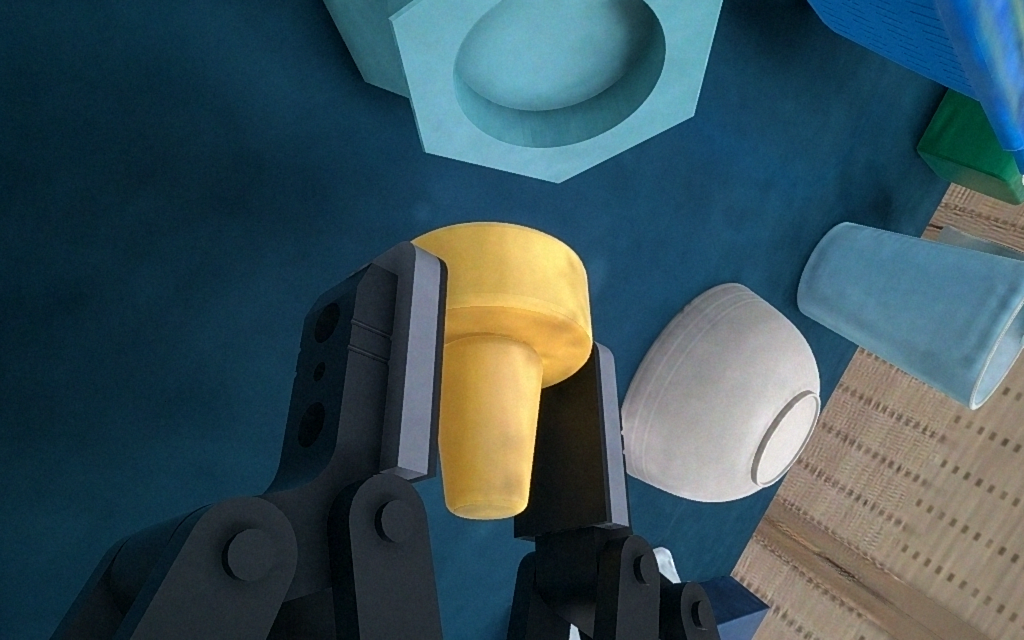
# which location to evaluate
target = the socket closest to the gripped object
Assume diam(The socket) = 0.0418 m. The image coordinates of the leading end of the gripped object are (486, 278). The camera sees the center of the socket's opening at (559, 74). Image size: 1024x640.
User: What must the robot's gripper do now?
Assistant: Swing the gripped object's rear end 5 degrees to the right and 3 degrees away from the viewer, pivoting on its leading end. Shift the gripped object 20 mm to the right and 15 mm toward the viewer. Then guide it straight in.
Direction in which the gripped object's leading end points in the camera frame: [-0.02, -0.87, 0.49]
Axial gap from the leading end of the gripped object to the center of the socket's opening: 34 mm
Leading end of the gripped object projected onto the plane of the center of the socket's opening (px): (470, 144)
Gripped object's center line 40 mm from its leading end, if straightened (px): (510, 482)
